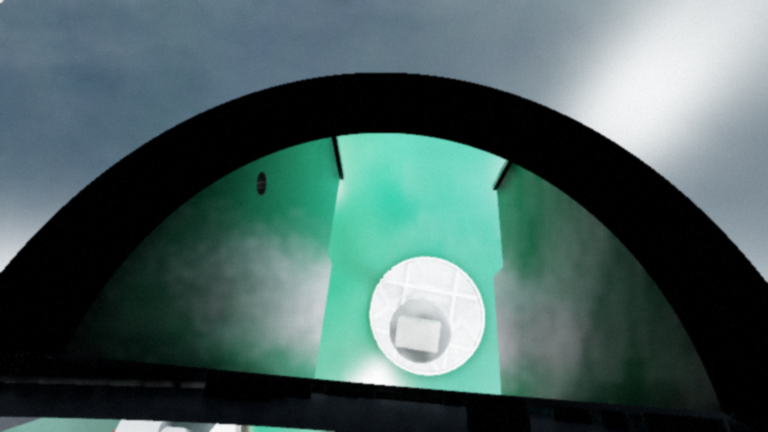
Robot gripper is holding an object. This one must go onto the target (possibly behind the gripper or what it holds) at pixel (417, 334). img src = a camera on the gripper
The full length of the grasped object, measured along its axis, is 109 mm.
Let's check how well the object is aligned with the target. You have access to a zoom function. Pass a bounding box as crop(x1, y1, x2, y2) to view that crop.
crop(230, 132, 530, 432)
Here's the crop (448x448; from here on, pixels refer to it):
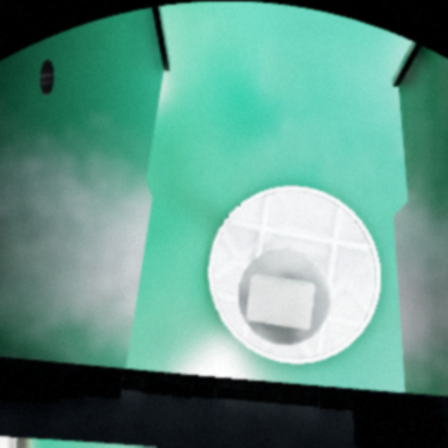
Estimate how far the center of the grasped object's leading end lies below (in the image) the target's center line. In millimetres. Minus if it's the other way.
-5
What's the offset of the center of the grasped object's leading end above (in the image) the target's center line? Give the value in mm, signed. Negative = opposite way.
5
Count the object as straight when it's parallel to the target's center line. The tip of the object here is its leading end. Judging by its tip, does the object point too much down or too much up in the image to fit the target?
down
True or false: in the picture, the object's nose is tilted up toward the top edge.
False
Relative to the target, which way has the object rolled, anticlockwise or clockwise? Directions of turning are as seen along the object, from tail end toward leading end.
Anticlockwise
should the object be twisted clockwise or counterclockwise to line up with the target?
clockwise
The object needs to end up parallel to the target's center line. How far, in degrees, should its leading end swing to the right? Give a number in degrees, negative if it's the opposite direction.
6
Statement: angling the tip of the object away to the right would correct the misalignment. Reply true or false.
true
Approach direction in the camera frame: [0.11, 0.21, 0.97]
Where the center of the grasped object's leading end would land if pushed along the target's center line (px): (272, 283)
